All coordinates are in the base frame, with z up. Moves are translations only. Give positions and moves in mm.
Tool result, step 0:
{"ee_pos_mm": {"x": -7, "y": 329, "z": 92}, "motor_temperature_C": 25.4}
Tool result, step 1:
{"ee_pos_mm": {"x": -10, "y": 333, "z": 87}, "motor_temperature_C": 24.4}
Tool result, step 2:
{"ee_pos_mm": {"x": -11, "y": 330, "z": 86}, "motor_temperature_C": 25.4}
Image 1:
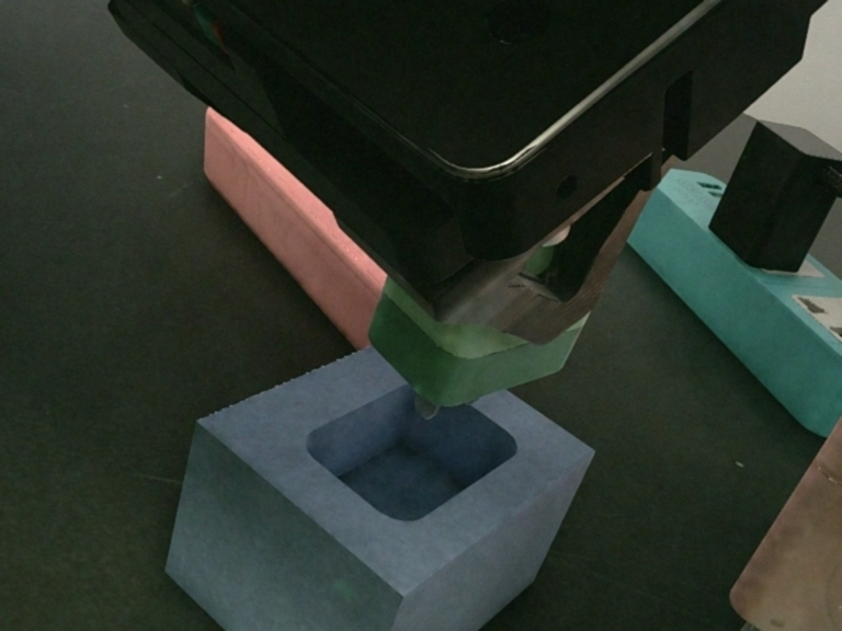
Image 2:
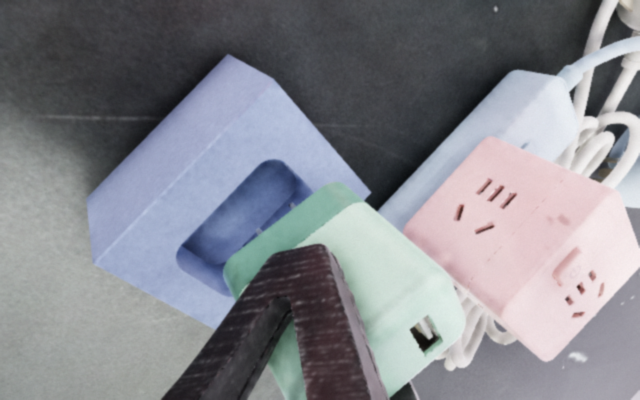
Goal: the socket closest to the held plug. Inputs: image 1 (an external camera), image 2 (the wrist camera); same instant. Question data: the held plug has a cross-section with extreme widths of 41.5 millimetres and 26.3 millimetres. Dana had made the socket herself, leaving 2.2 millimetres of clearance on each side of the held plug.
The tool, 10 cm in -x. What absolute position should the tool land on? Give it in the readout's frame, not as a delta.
{"x": -111, "y": 330, "z": 86}

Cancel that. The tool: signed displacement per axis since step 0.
{"x": -4, "y": 1, "z": -6}

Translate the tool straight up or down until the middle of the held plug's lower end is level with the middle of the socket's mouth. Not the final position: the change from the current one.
{"x": 0, "y": 0, "z": -6}
